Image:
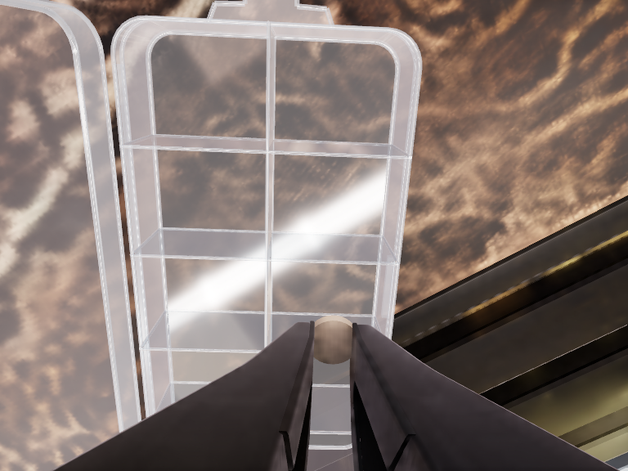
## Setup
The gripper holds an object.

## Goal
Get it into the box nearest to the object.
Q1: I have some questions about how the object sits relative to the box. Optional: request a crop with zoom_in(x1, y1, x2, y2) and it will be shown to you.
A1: zoom_in(280, 230, 500, 450)
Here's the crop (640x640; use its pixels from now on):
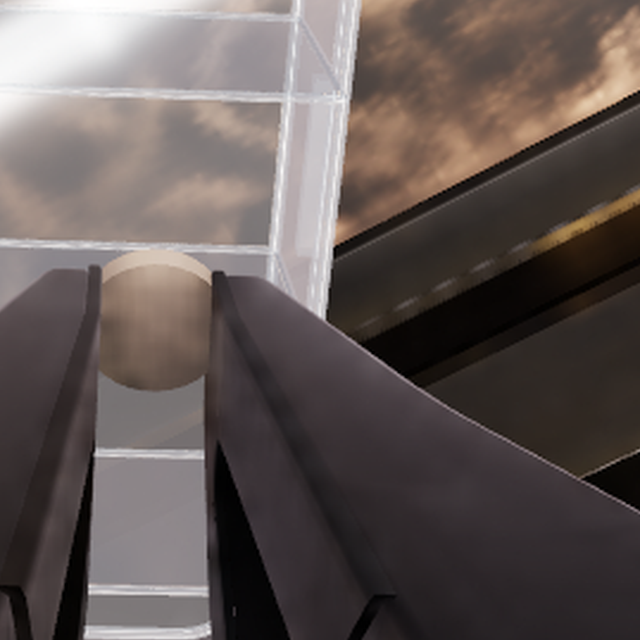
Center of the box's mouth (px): (145, 230)
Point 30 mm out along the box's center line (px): (172, 468)
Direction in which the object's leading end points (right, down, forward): [0.00, -0.35, 0.94]
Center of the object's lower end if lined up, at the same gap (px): (146, 241)
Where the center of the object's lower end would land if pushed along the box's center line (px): (152, 292)
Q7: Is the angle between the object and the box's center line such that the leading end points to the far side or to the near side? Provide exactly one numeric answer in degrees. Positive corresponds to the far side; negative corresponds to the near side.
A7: -0.7
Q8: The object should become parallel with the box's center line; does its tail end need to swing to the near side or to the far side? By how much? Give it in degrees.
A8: Near side, 0.7°
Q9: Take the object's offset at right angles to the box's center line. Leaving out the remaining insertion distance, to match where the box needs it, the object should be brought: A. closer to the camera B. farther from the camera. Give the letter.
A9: A
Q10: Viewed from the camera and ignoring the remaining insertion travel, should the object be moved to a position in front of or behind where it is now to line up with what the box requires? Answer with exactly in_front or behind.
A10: in_front
